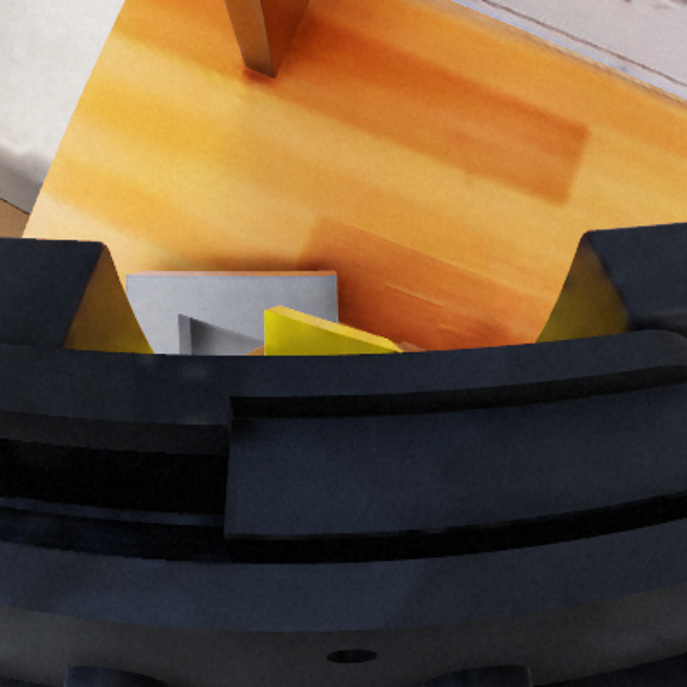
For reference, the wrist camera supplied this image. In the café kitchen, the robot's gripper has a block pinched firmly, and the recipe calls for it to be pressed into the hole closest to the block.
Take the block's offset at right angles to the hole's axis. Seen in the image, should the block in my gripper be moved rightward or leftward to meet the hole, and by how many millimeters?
Leftward, 28.1 mm
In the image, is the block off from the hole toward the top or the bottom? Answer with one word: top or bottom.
top
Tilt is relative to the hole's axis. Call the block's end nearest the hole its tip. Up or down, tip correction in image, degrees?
Up 5°
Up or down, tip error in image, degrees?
Down 5°
